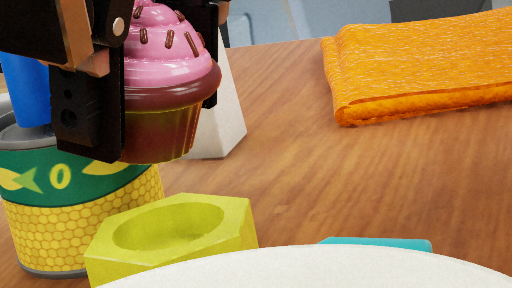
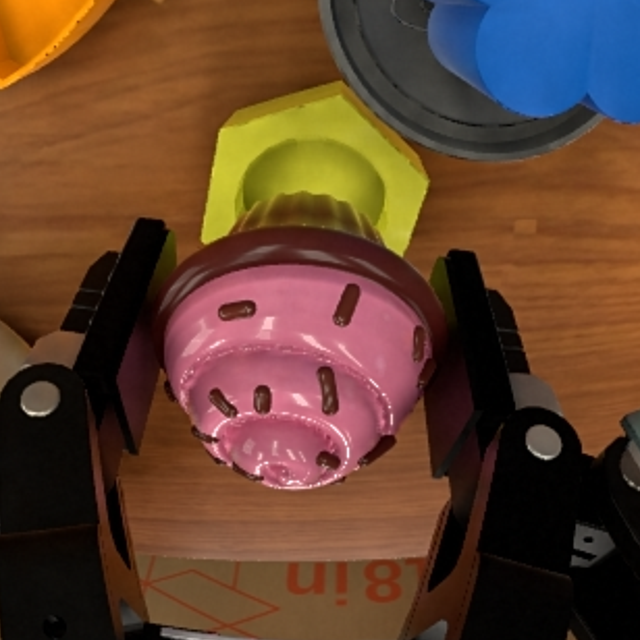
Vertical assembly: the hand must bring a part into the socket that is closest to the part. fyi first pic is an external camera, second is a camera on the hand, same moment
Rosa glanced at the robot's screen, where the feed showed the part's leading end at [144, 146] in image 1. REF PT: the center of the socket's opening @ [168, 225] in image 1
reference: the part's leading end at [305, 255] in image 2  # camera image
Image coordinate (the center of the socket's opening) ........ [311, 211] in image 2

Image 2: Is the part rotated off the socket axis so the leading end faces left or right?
Left
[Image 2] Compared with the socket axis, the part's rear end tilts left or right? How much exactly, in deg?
2° right
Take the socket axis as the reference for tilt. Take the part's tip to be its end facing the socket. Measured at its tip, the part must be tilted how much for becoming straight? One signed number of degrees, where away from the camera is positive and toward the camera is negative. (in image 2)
+13°
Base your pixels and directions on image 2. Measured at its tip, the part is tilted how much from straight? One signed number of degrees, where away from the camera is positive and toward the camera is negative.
-13°
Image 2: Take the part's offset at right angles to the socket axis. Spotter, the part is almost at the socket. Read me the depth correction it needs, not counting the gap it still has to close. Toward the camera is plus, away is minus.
-2 mm
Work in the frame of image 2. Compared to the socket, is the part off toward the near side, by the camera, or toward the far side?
Toward the near side, 2 mm.
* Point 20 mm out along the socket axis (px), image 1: [156, 172]
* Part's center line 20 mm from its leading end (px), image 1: [143, 91]
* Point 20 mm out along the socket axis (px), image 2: [307, 244]
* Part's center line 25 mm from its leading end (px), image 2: [298, 346]
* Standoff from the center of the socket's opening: 30 mm
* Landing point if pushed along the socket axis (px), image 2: [311, 203]
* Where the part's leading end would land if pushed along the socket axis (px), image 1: [162, 225]
